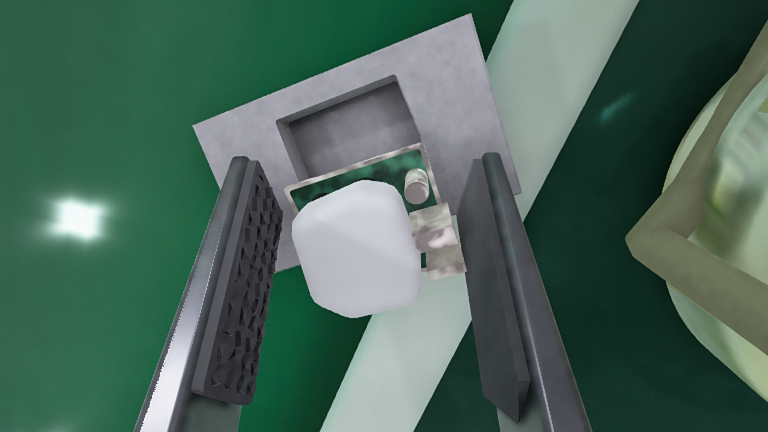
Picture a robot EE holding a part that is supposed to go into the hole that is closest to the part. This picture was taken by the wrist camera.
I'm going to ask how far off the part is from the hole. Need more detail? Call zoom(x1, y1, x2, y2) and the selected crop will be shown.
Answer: zoom(150, 0, 580, 430)
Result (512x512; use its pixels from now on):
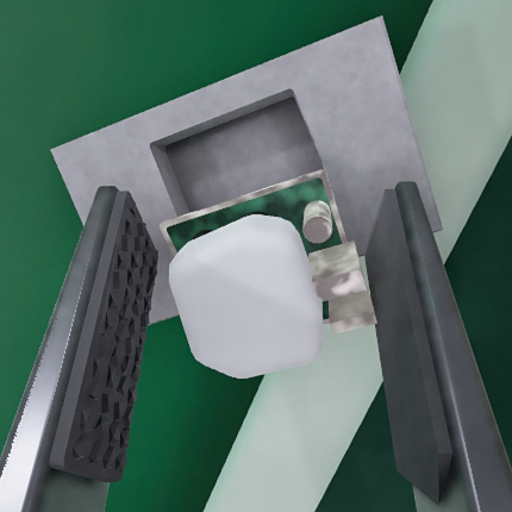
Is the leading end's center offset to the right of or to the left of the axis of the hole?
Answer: right
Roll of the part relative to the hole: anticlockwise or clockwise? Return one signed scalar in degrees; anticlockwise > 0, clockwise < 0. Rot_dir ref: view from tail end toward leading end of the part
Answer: -1
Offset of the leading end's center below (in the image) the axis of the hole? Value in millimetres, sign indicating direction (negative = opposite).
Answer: 19.2
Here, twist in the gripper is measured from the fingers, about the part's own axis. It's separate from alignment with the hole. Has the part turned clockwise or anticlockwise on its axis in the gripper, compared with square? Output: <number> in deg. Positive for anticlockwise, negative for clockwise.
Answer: 19
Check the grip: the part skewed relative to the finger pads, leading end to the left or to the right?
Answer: right
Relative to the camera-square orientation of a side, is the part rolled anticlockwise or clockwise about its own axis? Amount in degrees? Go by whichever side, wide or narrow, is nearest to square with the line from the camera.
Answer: anticlockwise, 31°
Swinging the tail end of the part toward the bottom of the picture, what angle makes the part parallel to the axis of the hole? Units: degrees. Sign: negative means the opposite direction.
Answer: -13
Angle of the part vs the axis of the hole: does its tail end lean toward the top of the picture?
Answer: no
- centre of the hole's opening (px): (246, 184)
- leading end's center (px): (270, 266)
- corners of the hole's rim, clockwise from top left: (148, 143), (297, 85), (343, 226), (200, 274)
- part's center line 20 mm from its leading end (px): (260, 309)
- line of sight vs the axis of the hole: 9°
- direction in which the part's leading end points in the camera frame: [0.08, -0.42, 0.91]
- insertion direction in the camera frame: [0.08, -0.20, 0.98]
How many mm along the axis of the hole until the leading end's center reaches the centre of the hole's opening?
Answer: Can't tell exactly when looking along the axis: probably 7 to 20 mm. A look from the side would help.
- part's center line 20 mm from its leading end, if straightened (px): (260, 288)
